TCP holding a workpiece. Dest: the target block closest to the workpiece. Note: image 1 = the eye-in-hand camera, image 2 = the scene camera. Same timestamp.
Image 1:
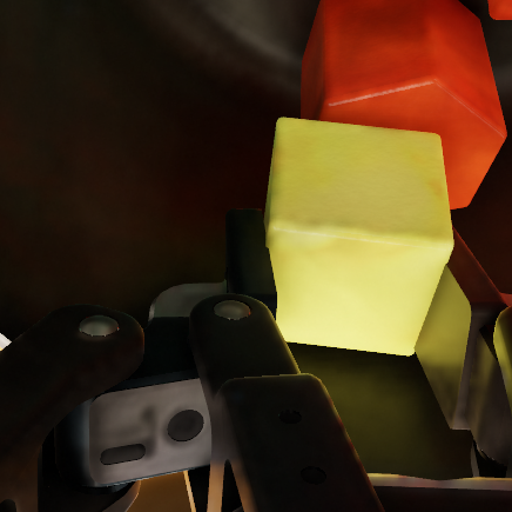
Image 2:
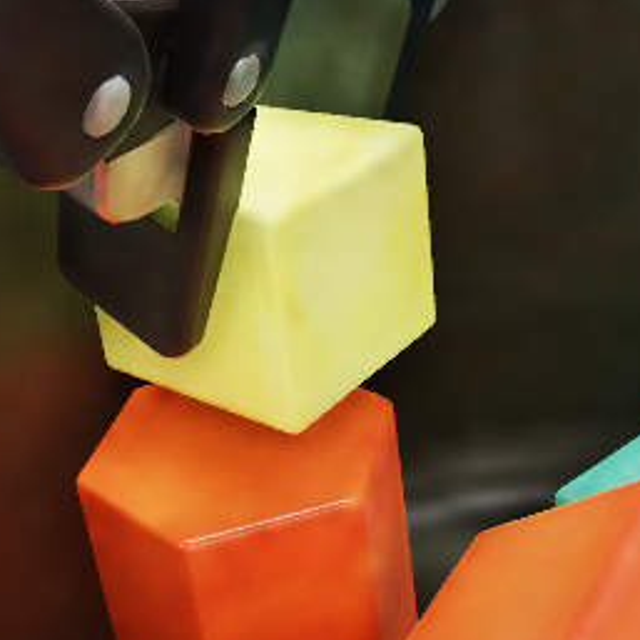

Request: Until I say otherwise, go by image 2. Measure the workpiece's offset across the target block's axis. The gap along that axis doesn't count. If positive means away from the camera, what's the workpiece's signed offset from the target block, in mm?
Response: +9.2 mm

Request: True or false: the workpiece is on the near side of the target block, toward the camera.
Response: False

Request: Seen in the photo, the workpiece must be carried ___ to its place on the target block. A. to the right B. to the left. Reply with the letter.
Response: B
